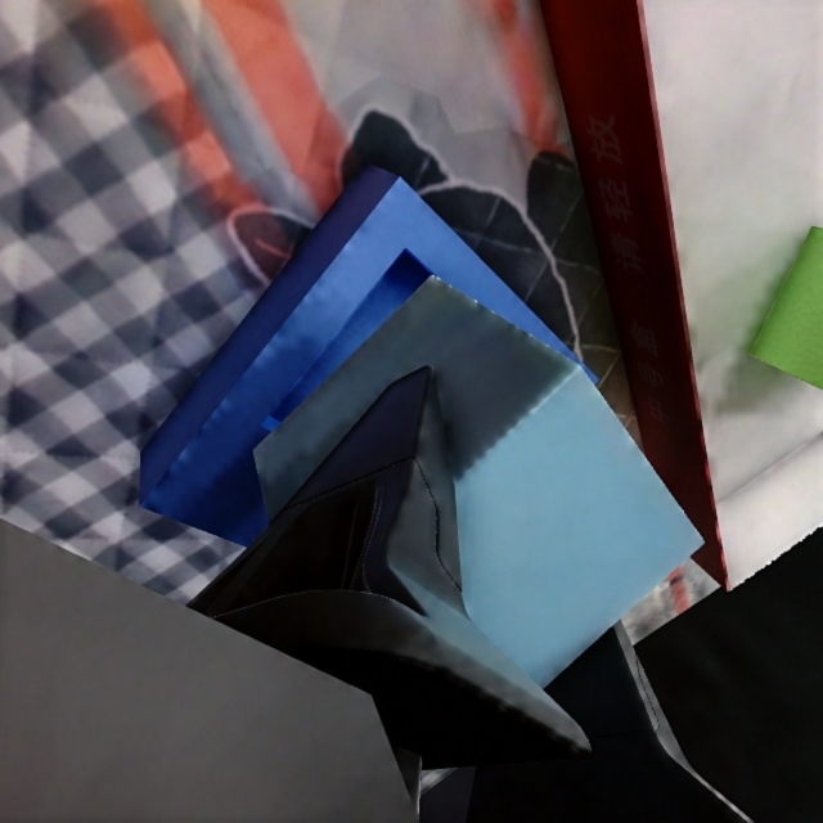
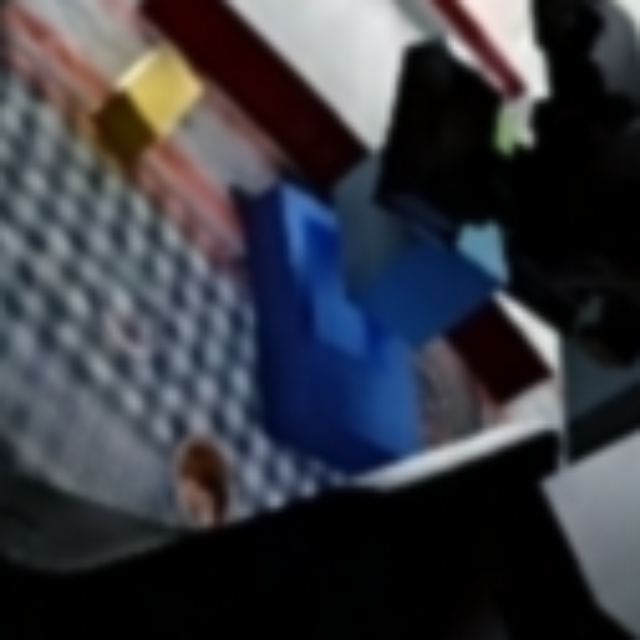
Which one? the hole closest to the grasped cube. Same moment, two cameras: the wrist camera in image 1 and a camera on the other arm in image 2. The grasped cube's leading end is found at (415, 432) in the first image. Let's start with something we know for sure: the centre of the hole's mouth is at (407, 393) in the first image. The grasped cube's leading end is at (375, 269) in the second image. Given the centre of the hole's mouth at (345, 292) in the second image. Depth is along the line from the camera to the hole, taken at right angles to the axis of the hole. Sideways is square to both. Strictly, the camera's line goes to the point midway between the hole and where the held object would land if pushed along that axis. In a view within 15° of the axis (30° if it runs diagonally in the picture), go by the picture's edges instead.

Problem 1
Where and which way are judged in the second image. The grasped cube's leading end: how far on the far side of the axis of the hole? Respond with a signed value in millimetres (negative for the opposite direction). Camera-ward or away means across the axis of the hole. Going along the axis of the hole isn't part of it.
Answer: -7.9
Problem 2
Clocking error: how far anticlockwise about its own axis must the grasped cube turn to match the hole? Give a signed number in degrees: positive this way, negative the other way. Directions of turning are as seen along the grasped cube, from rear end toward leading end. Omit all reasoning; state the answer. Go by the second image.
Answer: +7.4
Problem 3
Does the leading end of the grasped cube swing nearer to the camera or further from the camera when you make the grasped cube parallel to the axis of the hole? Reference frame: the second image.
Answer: Nearer
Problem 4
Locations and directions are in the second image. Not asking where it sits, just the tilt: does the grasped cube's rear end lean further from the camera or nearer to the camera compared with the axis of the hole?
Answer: Nearer
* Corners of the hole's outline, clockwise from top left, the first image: (405, 246), (534, 366), (409, 506), (260, 425)
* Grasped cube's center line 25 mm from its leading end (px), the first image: (452, 482)
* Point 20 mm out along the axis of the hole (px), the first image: (433, 426)
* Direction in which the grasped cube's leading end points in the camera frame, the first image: [-0.34, -0.43, 0.84]
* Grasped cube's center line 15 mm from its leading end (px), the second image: (397, 252)
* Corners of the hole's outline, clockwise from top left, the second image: (299, 210), (370, 252), (388, 375), (317, 335)
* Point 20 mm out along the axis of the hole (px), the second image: (375, 272)
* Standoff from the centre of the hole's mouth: 24.9 mm
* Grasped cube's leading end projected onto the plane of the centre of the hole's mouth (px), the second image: (338, 294)
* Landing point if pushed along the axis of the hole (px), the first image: (384, 390)
